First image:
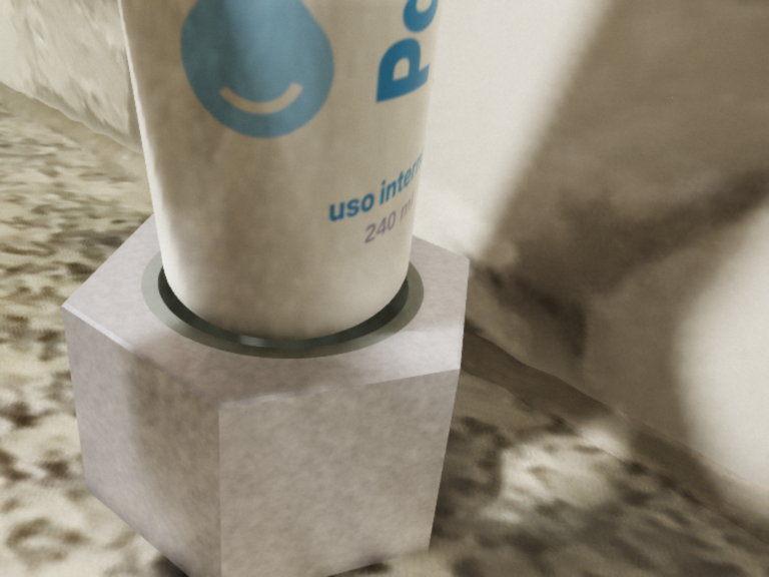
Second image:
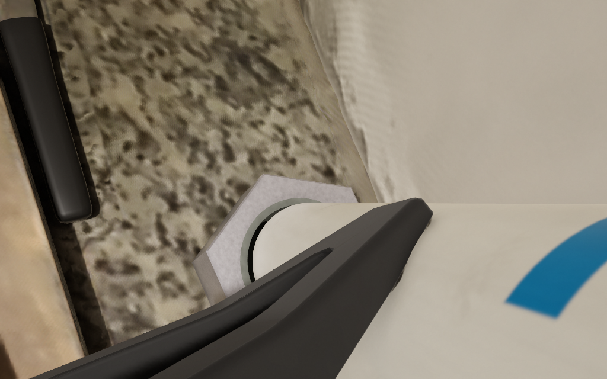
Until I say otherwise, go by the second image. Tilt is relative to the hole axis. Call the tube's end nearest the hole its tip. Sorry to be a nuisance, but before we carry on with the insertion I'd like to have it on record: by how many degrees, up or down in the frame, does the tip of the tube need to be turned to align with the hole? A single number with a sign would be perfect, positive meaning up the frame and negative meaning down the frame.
-10°
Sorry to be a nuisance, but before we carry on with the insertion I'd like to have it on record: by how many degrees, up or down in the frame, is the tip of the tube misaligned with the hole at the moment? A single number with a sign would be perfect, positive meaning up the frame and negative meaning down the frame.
+10°
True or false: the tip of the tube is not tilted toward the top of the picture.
False
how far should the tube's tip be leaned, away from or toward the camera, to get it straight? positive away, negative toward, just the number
-11°
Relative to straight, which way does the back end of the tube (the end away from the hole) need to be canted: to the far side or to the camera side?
Far side
